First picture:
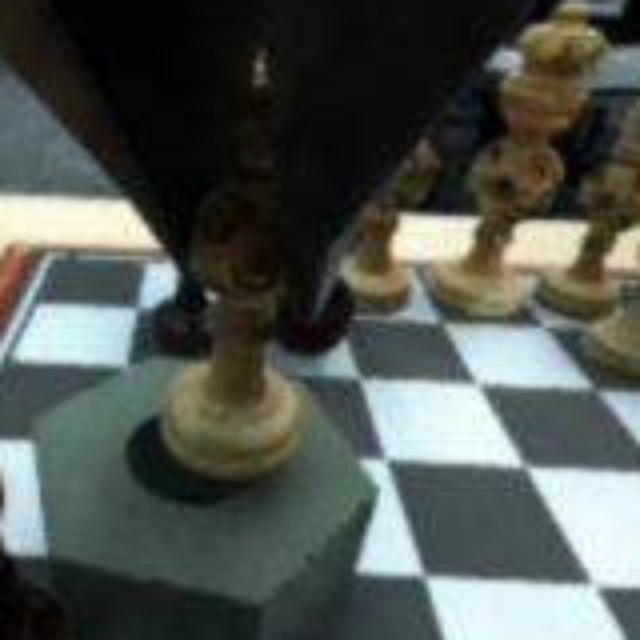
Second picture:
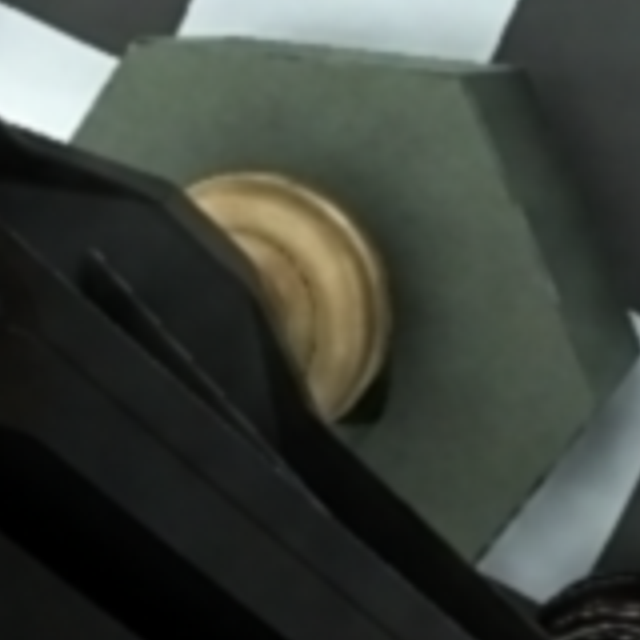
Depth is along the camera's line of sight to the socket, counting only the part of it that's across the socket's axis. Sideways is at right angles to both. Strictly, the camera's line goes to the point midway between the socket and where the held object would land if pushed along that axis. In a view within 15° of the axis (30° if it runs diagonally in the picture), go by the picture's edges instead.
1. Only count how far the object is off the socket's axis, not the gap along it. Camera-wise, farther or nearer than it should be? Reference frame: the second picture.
Nearer

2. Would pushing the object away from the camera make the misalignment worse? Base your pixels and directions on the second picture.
No

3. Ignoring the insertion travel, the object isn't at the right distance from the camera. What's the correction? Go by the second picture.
Move it farther from the camera.

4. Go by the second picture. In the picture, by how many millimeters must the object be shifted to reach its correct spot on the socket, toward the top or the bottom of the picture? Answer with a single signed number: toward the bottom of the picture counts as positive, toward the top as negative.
+4.7 mm

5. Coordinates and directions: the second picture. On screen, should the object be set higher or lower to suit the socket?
lower

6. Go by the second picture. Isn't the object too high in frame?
Yes
